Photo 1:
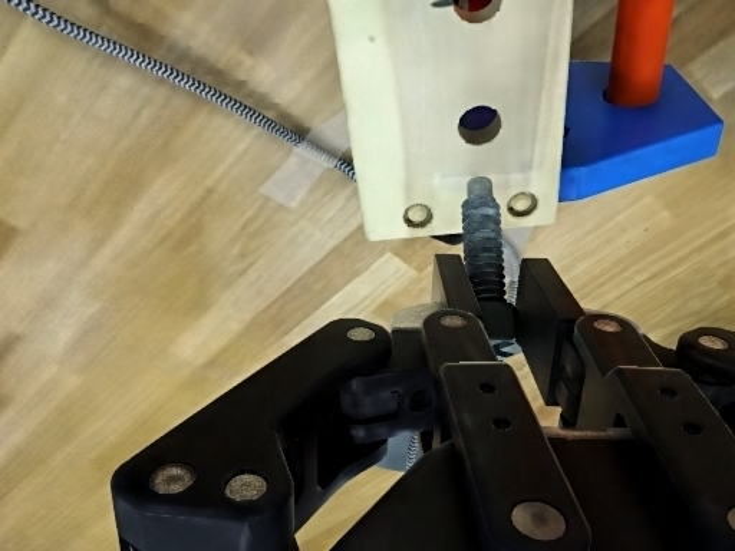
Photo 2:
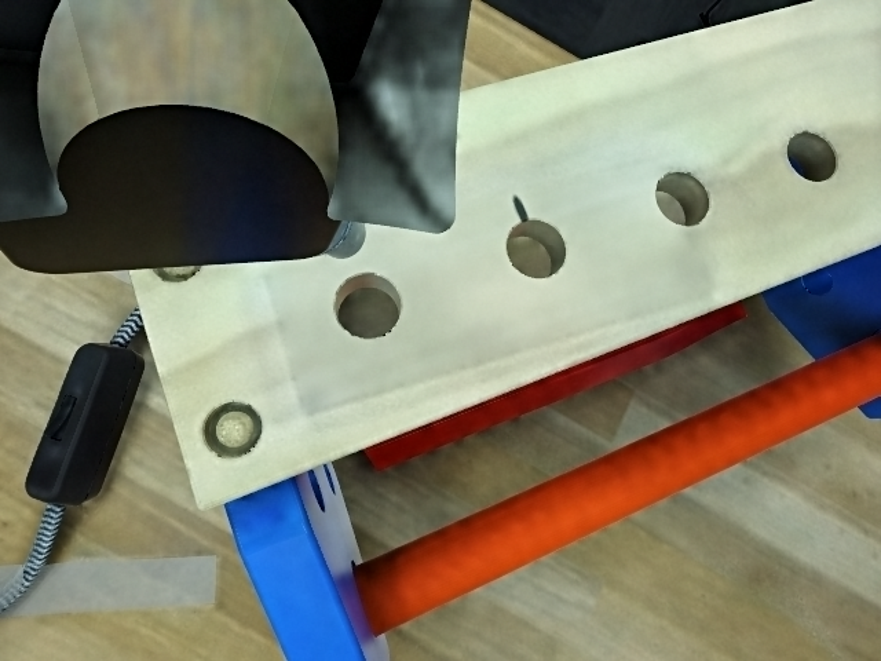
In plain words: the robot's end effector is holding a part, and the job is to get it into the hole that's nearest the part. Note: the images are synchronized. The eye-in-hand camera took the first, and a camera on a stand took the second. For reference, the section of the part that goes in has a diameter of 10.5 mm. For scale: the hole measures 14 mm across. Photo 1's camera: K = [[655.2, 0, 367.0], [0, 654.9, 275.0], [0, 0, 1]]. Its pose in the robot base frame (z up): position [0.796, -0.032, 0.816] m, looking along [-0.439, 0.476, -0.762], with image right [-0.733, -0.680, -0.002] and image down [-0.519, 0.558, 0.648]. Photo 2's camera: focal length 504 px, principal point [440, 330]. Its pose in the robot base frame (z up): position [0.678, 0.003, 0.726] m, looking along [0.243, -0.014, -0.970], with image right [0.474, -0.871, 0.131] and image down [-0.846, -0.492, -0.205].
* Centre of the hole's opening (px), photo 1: [479, 126]
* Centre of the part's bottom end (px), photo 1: [479, 182]
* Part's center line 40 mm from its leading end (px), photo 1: [486, 309]
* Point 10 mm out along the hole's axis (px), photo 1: [483, 141]
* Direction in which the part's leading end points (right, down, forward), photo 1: [0.03, -0.91, 0.42]
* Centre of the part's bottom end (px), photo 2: [345, 236]
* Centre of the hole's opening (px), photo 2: [368, 305]
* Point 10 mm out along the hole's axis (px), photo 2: [367, 292]
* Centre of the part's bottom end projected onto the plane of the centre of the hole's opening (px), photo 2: [352, 291]
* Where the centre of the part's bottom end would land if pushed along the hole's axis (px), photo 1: [467, 133]
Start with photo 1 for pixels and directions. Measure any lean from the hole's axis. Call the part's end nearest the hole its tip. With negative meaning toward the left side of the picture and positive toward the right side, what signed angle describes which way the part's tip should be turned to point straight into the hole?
-9°
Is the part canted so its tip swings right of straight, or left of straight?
Right
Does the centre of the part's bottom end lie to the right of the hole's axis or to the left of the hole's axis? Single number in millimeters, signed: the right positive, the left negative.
-4
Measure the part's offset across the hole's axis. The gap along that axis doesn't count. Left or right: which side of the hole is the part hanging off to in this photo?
left
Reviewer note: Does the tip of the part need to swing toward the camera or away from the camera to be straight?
The tip needs to swing 23° away from the camera.
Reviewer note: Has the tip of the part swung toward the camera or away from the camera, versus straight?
The tip has swung 23° toward the camera.
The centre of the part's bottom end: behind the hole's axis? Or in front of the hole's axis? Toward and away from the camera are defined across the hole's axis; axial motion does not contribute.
Behind
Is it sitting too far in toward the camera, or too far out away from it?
Too far out away from it
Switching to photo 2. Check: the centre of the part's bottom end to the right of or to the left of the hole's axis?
Left
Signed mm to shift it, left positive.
-3 mm
